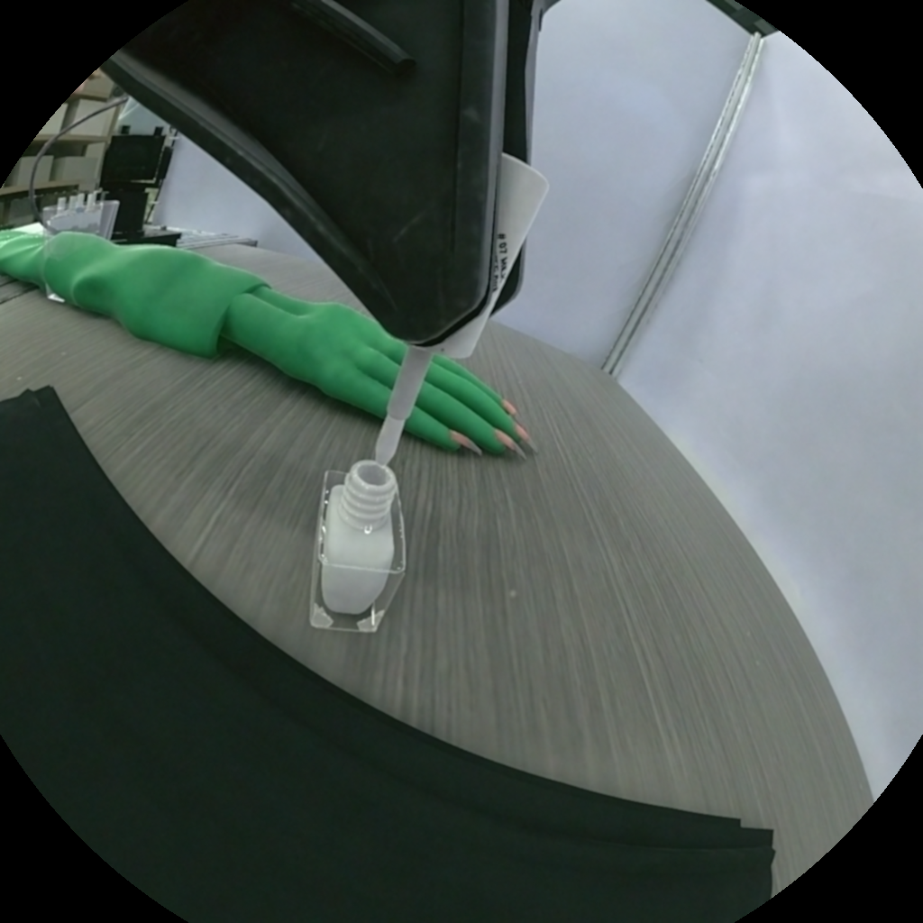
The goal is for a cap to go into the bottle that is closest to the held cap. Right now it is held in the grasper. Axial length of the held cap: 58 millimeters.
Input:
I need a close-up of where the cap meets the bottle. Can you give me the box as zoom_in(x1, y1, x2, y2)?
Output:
zoom_in(230, 270, 520, 560)
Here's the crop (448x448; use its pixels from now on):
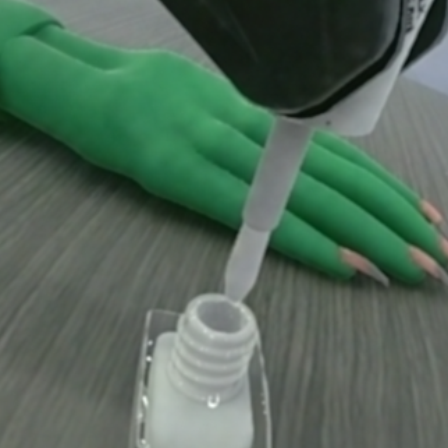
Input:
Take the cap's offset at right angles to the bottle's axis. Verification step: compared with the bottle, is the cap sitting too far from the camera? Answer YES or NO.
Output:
NO
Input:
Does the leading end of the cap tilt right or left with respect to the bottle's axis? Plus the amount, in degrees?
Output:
left, 1°
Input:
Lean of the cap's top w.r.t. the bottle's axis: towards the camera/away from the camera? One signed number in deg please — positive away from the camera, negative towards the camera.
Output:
-1
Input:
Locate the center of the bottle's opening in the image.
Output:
(222, 315)
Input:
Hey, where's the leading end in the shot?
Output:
(232, 298)
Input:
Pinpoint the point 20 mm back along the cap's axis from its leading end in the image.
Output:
(281, 159)
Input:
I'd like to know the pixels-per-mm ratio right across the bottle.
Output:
7.0
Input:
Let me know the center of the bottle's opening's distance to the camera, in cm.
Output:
8.2 cm
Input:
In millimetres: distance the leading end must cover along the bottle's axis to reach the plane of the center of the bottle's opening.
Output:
7 mm
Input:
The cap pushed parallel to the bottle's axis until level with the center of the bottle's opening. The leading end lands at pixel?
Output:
(220, 338)
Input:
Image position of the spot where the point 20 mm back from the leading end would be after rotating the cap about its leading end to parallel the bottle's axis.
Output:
(279, 157)
